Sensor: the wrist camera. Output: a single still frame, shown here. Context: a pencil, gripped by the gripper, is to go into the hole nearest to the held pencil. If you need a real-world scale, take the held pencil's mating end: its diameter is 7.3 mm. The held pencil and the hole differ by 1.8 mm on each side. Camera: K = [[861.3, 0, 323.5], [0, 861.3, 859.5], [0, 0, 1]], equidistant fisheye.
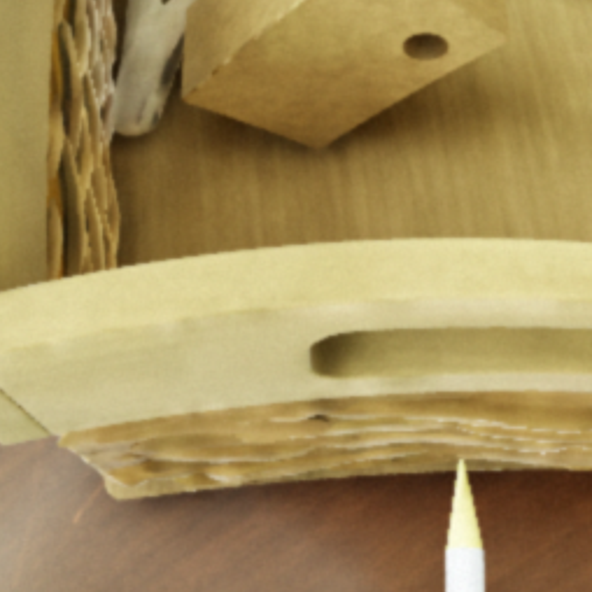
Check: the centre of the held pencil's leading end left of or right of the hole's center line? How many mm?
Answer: 1.8 mm right
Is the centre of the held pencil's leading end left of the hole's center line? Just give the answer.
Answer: no
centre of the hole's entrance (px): (425, 46)
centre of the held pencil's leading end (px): (461, 459)
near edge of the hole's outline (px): (424, 33)
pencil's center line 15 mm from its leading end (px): (463, 531)
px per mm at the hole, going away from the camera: 2.5
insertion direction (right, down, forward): [-0.02, -0.98, -0.21]
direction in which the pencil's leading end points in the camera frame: [-0.02, -0.98, -0.20]
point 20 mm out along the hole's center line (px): (431, 105)
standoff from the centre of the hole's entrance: 110.7 mm
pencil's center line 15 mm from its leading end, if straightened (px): (463, 531)
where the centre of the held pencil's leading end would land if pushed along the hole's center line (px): (433, 47)
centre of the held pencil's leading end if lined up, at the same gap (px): (452, 459)
